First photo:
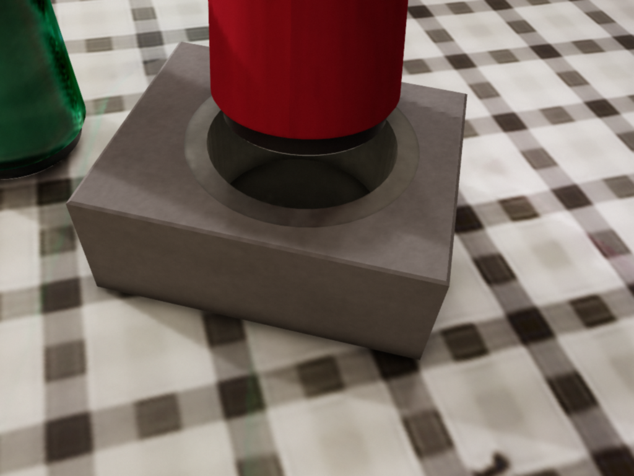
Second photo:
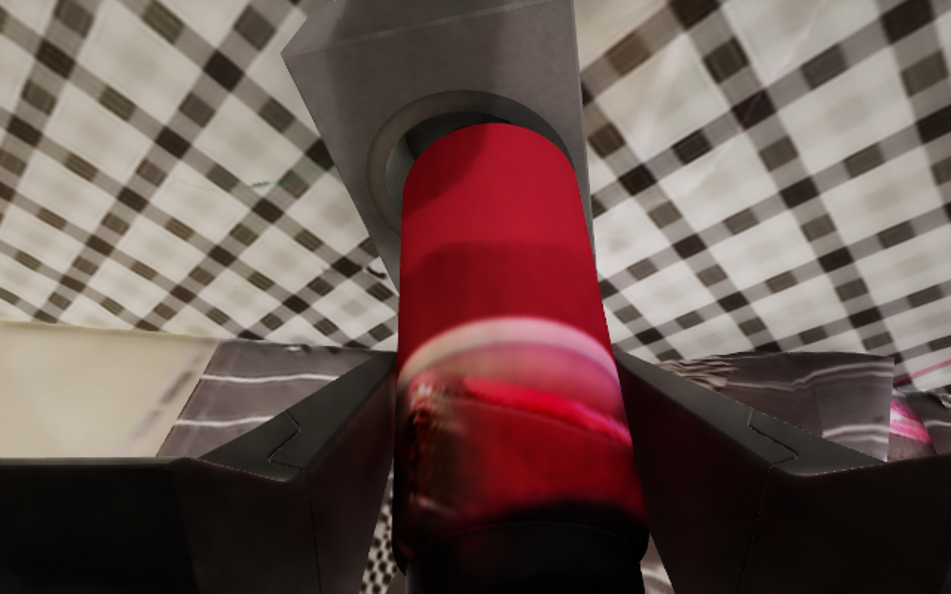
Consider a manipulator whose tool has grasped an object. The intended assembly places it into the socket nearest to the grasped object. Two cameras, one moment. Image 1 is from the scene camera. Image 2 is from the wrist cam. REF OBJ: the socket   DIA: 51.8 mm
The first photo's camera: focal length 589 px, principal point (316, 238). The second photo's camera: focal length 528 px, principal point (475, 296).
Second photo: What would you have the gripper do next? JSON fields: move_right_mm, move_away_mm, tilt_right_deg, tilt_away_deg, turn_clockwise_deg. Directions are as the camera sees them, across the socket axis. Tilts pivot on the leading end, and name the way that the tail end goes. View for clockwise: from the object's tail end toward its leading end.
{"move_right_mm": -5.9, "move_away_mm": 3.4, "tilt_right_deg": -6, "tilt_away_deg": 5, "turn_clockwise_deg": 0}
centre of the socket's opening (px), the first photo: (303, 139)
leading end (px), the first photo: (305, 112)
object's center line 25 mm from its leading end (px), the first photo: (307, 22)
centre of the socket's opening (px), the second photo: (469, 190)
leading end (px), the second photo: (489, 191)
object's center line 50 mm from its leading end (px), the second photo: (499, 310)
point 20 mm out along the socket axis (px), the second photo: (462, 233)
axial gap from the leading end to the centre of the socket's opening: 3.9 mm
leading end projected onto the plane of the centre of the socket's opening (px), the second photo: (490, 183)
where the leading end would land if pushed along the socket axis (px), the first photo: (304, 123)
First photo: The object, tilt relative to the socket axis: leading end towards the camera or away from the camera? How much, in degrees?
towards, 8 degrees
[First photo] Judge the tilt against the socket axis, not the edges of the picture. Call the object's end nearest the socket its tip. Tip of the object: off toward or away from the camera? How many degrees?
Toward, 8°
